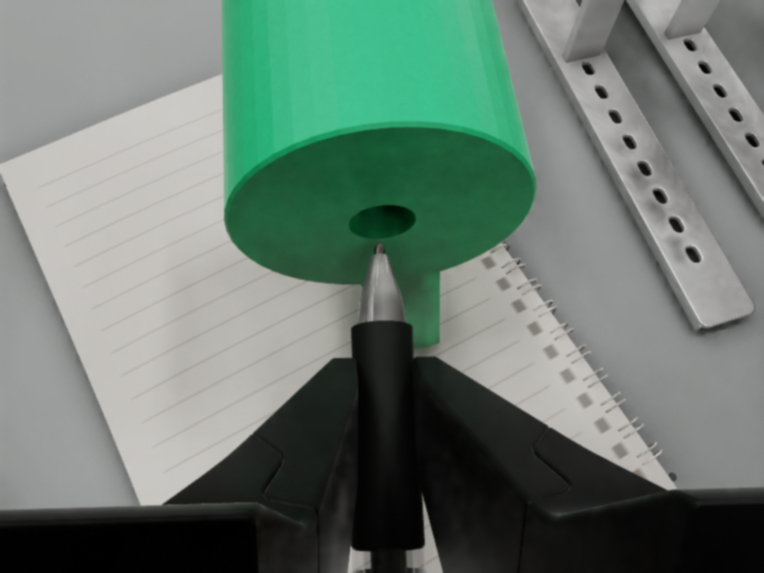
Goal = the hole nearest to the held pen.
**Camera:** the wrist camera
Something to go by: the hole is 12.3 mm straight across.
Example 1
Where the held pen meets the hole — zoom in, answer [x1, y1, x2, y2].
[230, 160, 550, 480]
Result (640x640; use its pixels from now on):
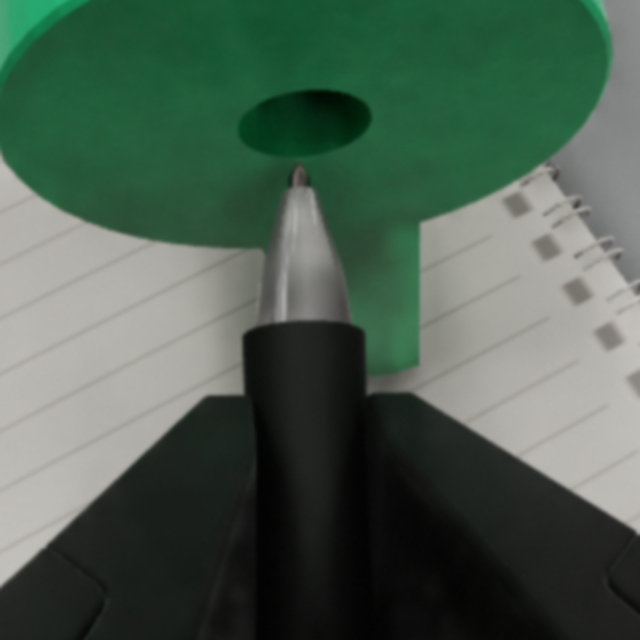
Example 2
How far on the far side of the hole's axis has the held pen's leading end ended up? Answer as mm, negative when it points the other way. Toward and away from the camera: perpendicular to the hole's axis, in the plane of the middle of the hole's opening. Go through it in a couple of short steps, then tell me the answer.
Leading end at x=298, y=163, hole at x=304, y=125
Gap along the axis ≈ 1.1 mm
Pushed straight in, it lands at x=297, y=153
Its miss has a component of 27.5 px to the far side
Scale that way ≈ 5.14 px/mm
Offset = 27.5 / 5.14 = 5.4 mm
So: +5.4
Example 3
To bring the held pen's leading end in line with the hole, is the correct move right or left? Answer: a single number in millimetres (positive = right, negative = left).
+1.0
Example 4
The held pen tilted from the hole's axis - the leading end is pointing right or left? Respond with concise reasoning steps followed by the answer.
Leading end at x=298, y=163
30 mm back along its center line: x=308, y=484
If it were straight, that would be at x=336, y=476
The difference has a component of 29.9 px left
At about 11.66 px/mm, that's 29.9 / 11.66 = 2.6 mm
Its tail end leans asin(2.6 / 30) = 5° that way, so its leading end points right
So: Right
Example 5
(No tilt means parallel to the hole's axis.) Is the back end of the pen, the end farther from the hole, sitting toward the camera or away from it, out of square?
Away from it
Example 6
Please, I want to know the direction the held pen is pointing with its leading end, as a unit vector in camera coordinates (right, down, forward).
[-0.03, -0.95, 0.31]
